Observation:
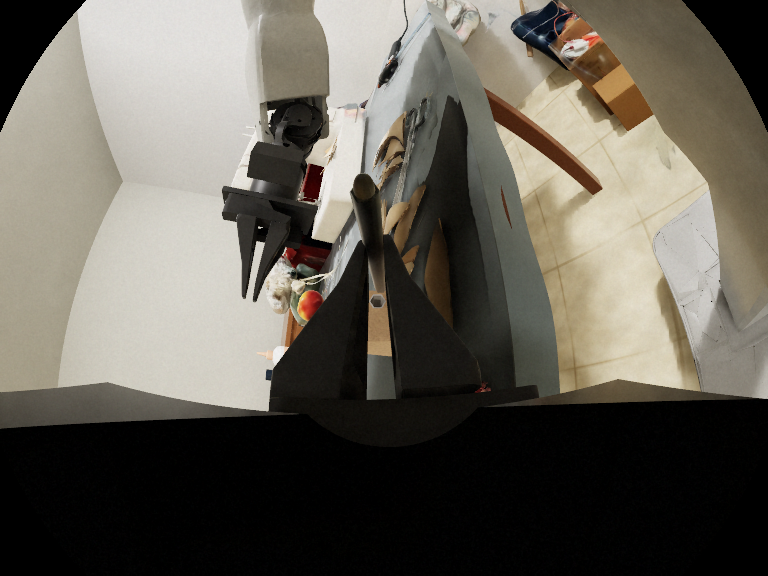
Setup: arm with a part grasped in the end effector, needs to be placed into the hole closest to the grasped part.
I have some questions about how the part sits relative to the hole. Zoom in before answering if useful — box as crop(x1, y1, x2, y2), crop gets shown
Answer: crop(310, 250, 410, 350)
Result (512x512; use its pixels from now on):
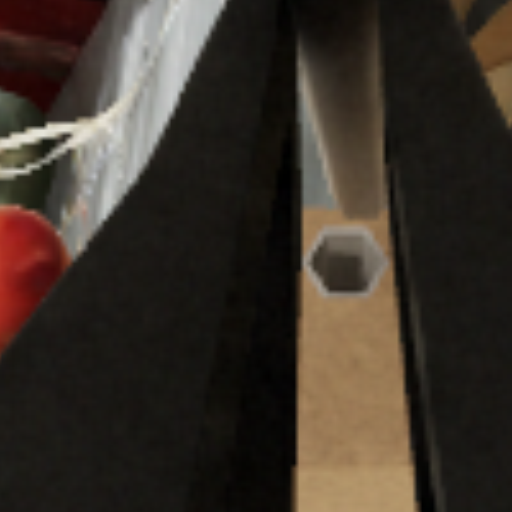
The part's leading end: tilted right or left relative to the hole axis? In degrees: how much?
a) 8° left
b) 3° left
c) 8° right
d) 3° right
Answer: d
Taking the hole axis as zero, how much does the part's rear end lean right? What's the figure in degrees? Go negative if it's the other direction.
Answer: -3
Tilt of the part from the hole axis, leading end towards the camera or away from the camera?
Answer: Away
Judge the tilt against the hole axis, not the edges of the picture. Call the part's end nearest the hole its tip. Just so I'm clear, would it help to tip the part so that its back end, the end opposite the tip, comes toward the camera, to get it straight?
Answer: No
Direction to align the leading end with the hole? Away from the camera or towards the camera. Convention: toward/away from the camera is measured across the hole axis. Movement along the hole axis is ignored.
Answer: Away
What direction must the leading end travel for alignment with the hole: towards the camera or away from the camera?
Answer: Away
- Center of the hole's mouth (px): [345, 262]
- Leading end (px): [361, 193]
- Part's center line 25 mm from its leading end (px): [354, 152]
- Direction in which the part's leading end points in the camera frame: [0.02, 0.21, 0.98]
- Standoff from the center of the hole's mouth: 29 mm
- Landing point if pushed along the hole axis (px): [357, 282]
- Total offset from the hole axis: 4 mm
